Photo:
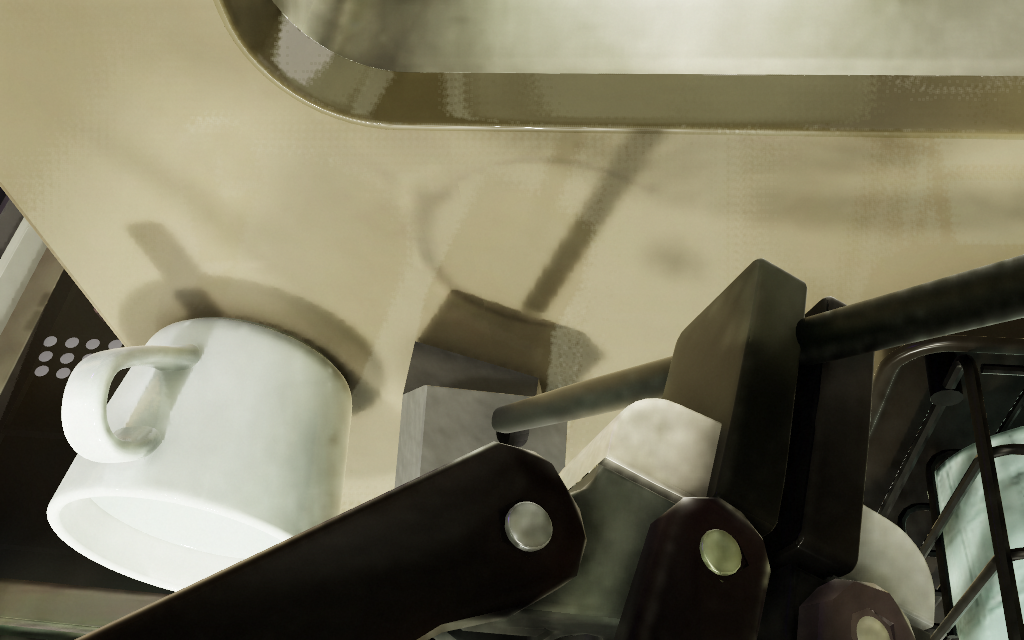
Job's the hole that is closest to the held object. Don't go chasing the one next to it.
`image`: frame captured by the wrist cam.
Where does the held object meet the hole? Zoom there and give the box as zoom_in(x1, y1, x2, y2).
zoom_in(430, 340, 550, 460)
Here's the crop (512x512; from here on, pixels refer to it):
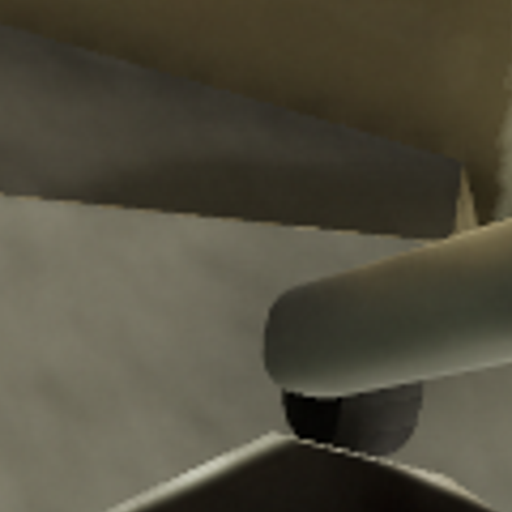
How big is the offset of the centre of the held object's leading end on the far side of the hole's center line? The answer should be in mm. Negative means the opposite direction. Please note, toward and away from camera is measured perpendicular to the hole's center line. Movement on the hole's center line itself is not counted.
-3.3
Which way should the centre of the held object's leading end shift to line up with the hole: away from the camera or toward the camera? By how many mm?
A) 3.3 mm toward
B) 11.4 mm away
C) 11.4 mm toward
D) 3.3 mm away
D
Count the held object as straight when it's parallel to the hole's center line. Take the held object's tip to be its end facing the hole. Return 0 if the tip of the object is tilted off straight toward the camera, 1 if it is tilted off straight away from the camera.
1
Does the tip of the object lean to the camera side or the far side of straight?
It leans to the far side, by 6°.
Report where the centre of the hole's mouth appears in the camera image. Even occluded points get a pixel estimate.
(354, 383)
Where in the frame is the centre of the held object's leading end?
(313, 342)
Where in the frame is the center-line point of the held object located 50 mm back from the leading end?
(502, 293)
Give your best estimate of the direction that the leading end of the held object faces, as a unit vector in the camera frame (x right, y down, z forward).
[-0.23, 0.16, 0.96]
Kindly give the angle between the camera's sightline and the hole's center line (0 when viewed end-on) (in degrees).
19 deg
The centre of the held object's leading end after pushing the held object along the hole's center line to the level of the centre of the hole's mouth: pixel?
(300, 345)
